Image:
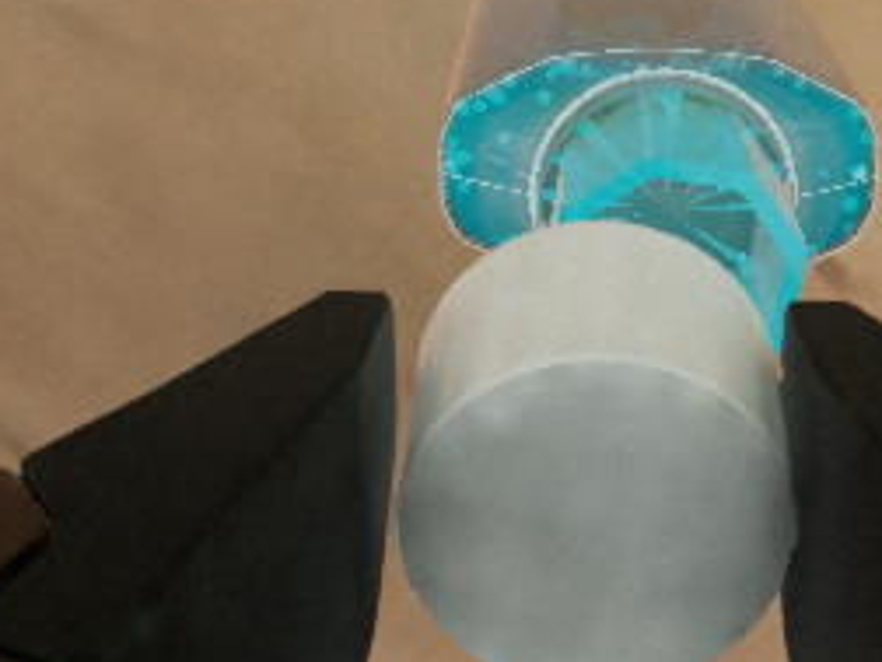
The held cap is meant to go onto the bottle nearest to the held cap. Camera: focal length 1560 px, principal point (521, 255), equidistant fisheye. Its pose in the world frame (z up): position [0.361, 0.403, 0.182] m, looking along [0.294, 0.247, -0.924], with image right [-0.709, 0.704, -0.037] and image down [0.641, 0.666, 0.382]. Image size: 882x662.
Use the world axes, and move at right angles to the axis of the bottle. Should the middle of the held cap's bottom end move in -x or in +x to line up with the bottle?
-x
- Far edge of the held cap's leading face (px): (608, 535)
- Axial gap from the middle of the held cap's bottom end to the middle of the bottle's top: 6.4 mm
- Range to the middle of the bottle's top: 10.4 cm
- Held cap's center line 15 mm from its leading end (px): (597, 508)
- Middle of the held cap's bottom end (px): (596, 385)

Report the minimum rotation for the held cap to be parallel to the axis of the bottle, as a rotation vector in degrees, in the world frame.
[0, 0, 0]

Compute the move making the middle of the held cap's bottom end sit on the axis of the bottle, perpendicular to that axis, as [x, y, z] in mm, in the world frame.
[-7.0, 0.4, 0.0]
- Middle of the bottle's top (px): (676, 280)

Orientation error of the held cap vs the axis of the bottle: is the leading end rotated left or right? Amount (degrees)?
0 deg

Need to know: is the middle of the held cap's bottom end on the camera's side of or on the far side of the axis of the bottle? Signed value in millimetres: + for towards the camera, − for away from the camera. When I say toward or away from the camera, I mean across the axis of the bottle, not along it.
-4.1

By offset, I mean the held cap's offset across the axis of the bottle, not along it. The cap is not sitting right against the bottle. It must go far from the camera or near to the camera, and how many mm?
Near to the camera, by 4.1 mm.
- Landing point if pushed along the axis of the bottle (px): (595, 342)

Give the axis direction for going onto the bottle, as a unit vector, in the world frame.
[0.00, 0.00, -1.00]
